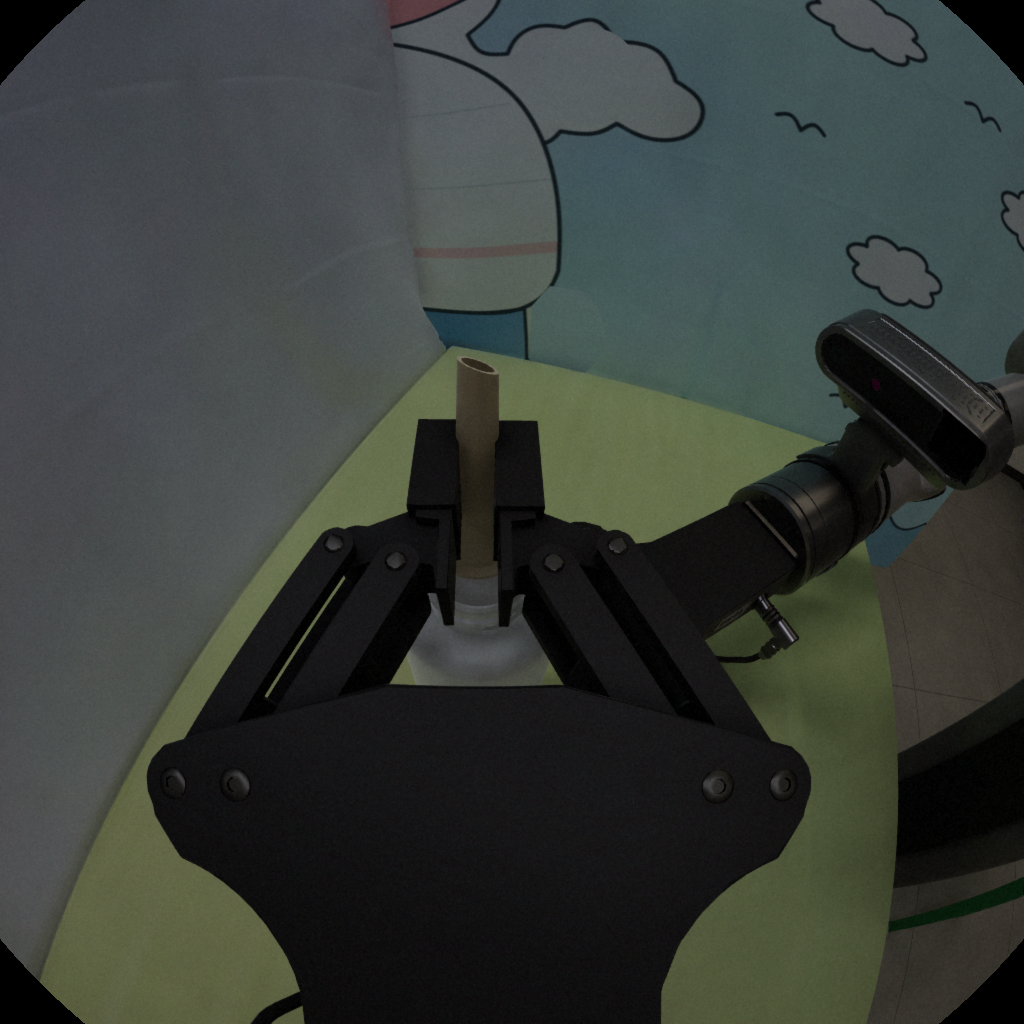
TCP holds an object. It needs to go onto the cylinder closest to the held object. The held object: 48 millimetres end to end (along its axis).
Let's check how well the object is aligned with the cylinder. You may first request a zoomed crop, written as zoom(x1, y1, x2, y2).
zoom(190, 210, 610, 630)
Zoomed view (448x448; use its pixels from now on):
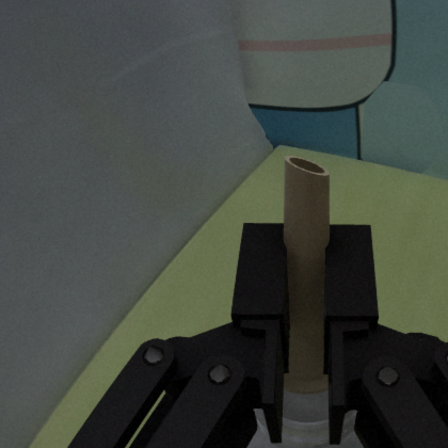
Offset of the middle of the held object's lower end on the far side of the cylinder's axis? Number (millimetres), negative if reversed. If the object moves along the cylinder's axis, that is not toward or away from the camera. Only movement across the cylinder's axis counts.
6.5
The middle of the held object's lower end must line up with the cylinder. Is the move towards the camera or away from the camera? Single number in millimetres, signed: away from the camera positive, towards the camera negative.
-6.5
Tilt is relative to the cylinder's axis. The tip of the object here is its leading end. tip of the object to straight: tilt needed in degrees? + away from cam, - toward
-3.7°
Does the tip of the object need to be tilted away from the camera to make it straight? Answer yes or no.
no
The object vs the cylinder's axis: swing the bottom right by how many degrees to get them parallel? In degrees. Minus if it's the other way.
-0.3
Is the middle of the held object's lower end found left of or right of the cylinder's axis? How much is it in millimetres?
Left, 0.3 mm
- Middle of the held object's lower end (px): (306, 351)
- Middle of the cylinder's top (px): (307, 378)
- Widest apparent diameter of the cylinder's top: 113 px
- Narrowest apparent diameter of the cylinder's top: 91 px
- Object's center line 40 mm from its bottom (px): (306, 199)
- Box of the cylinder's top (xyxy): [251, 335, 363, 427]
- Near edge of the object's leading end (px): (306, 394)
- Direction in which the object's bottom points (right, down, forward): [-0.06, 0.63, 0.78]
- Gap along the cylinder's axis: 1.2 mm
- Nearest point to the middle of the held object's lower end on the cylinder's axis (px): (307, 375)
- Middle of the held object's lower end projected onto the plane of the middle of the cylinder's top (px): (306, 354)
